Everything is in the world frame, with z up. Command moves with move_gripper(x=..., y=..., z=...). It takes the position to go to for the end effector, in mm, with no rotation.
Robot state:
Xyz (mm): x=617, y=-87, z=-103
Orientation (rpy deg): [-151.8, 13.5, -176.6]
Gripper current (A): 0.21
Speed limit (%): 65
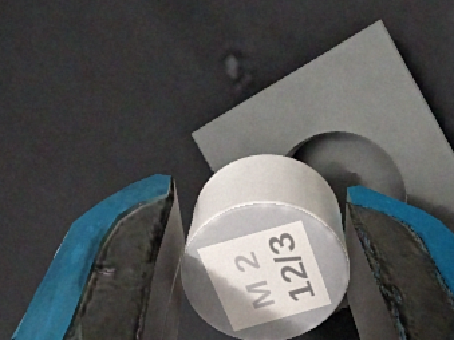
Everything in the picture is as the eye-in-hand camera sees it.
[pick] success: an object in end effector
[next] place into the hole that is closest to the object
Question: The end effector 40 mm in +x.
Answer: move_gripper(x=657, y=-87, z=-103)
